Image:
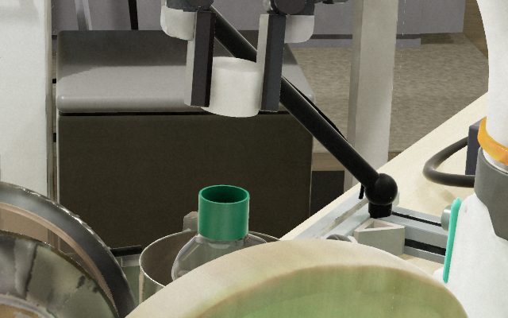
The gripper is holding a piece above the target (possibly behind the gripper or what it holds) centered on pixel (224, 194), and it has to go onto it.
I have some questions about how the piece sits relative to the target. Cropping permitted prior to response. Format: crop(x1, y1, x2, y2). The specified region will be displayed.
crop(120, 20, 310, 210)
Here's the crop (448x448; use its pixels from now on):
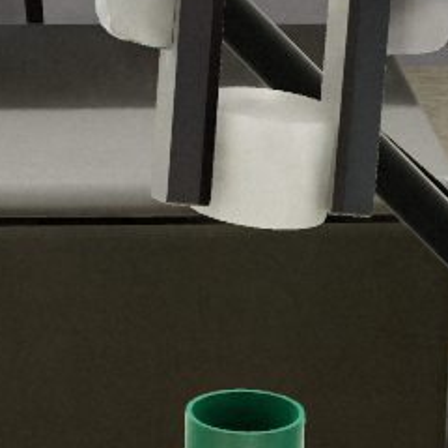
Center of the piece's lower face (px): (256, 209)
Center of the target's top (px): (245, 411)
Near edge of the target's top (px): (244, 433)
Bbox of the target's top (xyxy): [185, 389, 305, 433]
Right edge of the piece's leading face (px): (325, 218)
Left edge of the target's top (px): (185, 409)
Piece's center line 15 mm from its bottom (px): (267, 121)
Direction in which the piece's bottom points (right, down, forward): [-0.14, 0.95, 0.28]
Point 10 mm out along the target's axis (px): (246, 355)
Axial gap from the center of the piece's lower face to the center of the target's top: 34.8 mm
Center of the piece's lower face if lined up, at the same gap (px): (250, 215)
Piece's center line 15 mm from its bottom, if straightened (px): (258, 122)
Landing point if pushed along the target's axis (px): (250, 404)

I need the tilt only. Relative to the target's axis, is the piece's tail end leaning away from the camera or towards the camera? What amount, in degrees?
Away, 4 degrees

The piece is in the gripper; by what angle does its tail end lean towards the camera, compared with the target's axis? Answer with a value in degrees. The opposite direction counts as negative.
-4

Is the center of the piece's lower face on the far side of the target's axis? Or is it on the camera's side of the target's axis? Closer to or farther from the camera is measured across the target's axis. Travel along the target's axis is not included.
Far side

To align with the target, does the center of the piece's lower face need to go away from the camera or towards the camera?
Towards

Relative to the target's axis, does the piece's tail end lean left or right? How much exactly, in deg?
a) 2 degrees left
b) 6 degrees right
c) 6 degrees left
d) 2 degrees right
b

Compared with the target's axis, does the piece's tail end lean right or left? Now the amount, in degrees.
Right, 6 degrees
